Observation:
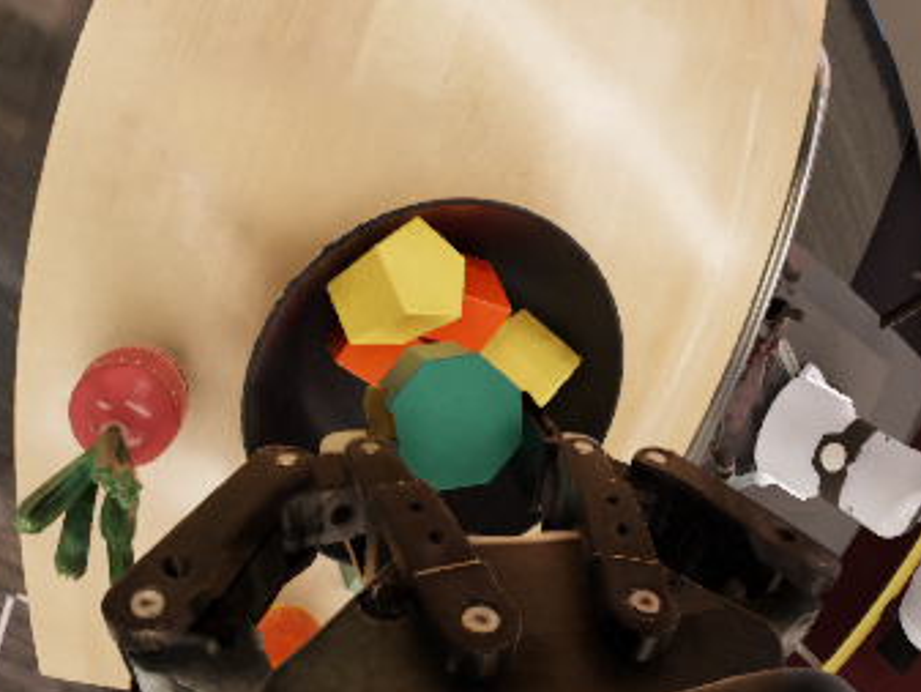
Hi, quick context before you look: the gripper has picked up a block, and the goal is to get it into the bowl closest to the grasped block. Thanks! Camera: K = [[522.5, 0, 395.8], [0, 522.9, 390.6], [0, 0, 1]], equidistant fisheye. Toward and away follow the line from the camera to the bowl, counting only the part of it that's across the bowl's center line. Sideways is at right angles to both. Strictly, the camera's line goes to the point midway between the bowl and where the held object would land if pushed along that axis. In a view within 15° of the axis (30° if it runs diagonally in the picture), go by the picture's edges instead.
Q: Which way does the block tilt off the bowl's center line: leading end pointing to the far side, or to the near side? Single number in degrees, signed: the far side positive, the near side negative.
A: 17
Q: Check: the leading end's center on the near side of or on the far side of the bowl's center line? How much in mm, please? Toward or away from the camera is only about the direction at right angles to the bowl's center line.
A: 27.1 mm to the near side
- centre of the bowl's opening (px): (458, 414)
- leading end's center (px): (434, 397)
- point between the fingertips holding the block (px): (443, 417)
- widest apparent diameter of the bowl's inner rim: 399 px
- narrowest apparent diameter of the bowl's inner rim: 336 px
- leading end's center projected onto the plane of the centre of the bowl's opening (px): (414, 375)
